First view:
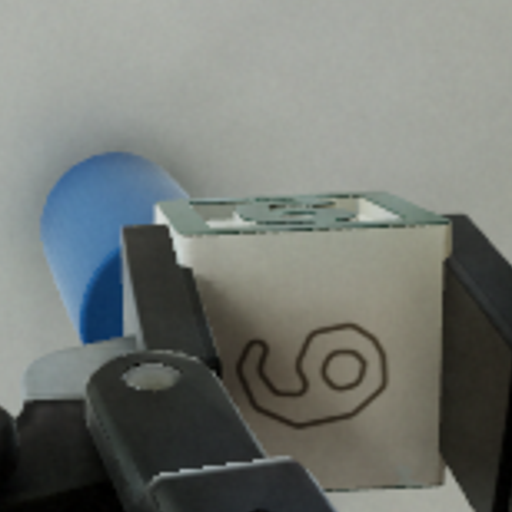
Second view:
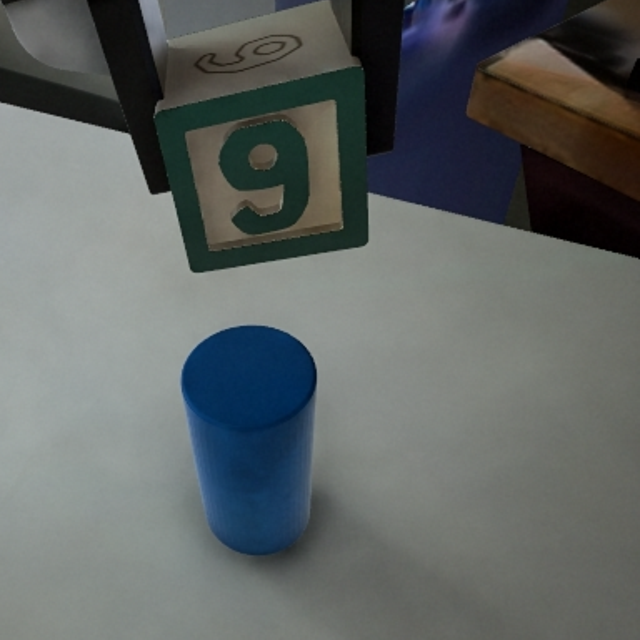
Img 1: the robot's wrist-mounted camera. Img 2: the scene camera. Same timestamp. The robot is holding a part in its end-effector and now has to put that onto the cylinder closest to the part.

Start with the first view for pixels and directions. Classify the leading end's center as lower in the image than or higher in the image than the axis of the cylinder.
Higher

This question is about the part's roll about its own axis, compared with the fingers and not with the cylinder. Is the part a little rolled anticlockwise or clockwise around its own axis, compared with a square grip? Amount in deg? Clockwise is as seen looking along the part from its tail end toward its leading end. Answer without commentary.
Clockwise, 0.4 deg

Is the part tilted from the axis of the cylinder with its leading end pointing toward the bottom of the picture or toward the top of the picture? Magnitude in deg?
Down, 6.5 deg

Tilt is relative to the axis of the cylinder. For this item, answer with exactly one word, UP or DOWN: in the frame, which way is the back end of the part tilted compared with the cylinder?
UP

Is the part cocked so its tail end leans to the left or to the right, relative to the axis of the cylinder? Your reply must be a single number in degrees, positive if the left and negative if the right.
5.2
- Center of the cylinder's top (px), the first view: (172, 318)
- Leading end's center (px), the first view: (268, 309)
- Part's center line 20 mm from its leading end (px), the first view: (299, 343)
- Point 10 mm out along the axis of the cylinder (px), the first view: (185, 339)
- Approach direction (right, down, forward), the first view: [-0.11, -0.33, 0.94]
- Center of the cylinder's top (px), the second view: (246, 372)
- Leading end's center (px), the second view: (271, 213)
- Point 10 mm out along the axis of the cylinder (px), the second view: (244, 341)
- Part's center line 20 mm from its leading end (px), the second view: (257, 111)
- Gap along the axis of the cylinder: 32.4 mm
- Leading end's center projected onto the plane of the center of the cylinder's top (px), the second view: (273, 329)
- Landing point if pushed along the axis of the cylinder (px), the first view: (213, 244)

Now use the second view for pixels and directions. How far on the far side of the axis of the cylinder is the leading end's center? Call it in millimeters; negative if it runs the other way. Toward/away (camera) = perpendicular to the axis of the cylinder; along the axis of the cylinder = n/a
11.8

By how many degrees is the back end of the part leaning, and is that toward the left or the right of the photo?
5.2°, toward the left.

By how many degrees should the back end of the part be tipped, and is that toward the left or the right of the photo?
5.2°, toward the right.
